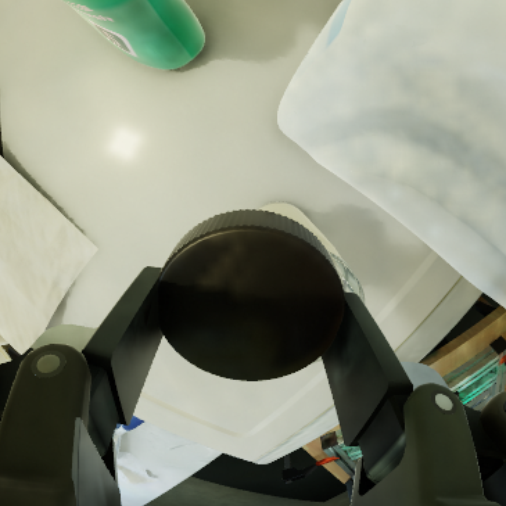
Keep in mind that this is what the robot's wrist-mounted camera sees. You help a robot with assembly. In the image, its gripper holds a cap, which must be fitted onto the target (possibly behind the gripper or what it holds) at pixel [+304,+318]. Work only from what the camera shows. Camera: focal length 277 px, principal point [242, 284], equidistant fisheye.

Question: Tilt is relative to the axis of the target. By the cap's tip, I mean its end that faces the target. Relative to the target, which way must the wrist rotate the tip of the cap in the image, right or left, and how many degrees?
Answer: Left, 3 degrees
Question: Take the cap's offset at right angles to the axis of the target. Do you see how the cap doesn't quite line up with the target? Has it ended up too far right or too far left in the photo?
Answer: It's ended up too far left.
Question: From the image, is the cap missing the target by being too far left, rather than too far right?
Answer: Yes
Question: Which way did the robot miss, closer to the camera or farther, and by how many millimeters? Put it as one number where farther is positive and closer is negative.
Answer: -17.1 mm
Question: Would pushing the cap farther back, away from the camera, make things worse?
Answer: No
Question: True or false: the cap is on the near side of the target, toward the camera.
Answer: True
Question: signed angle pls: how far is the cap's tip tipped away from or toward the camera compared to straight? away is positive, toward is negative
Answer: -5°
